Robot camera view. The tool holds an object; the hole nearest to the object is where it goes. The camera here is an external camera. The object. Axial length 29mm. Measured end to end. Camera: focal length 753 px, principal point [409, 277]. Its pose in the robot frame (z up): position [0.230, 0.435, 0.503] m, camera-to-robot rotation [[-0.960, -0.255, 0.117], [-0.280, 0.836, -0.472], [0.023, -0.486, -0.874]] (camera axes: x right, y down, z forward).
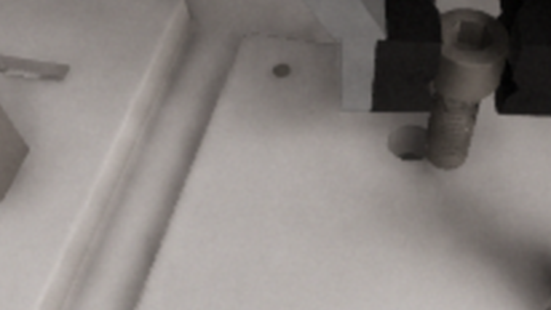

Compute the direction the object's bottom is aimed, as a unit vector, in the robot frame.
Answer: [0.06, 0.04, -1.00]
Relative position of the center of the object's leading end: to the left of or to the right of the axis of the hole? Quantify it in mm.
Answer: 6.8 mm right
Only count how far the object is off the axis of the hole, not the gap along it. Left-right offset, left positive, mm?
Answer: -6.8 mm
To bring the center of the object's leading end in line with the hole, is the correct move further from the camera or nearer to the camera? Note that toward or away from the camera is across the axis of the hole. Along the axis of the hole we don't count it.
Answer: further
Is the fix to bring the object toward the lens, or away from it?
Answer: Away from the lens, 4.6 mm.
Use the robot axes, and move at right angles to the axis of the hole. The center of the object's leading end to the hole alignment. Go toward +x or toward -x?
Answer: +x
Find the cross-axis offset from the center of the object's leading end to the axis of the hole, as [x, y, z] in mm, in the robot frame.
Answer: [7.6, -3.1, 0.0]
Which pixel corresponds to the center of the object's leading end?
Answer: [445, 153]
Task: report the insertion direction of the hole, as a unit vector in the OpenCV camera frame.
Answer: [-0.02, 0.49, 0.87]
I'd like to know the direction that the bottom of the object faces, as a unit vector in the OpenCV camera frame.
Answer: [-0.09, 0.50, 0.86]
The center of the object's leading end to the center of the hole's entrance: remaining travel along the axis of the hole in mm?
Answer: 2.9 mm
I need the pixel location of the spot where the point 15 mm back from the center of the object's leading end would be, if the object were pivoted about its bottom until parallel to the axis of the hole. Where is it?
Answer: [450, 97]
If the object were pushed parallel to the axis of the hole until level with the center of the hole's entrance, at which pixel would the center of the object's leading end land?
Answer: [444, 163]
